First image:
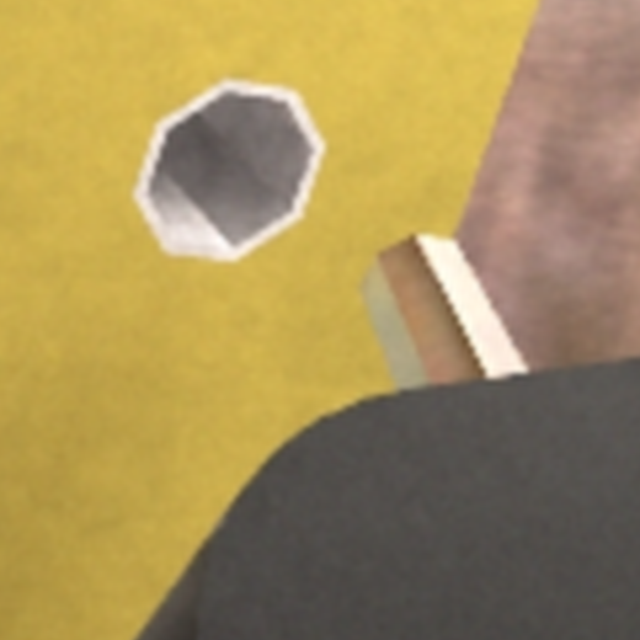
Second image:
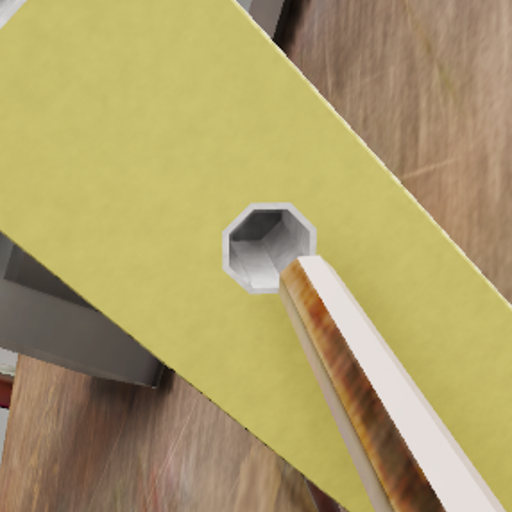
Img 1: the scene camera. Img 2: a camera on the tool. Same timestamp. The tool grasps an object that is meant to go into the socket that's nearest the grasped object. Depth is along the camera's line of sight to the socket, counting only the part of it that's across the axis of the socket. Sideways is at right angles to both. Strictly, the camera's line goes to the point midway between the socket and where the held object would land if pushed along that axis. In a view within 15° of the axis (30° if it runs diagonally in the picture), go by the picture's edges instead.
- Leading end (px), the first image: [414, 278]
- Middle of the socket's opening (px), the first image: [230, 171]
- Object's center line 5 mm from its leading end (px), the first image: [441, 338]
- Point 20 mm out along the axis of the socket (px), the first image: [383, 337]
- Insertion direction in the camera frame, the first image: [-0.47, -0.41, 0.78]
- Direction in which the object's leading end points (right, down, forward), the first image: [-0.33, -0.59, 0.74]
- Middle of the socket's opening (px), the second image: [269, 249]
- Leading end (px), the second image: [305, 280]
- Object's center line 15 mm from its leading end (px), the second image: [358, 372]
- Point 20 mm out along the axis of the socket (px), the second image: [310, 323]
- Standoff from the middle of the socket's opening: 17 mm
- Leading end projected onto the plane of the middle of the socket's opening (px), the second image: [270, 220]
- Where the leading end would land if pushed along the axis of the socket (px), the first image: [281, 138]
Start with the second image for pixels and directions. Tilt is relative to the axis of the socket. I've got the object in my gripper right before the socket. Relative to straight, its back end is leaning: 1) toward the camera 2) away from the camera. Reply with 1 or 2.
2
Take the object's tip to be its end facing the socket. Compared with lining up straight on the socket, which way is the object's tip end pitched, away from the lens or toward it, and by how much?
Toward the lens, 13°
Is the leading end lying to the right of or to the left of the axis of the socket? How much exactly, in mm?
2 mm right
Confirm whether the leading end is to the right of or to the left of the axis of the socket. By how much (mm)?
2 mm right
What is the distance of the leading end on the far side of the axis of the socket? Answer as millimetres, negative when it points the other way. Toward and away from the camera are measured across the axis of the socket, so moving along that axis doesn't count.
-3
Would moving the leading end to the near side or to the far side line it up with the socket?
Far side
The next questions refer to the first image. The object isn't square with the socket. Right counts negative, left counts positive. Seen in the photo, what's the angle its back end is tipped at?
13°
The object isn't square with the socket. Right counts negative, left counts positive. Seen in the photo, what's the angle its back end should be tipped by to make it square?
-13°
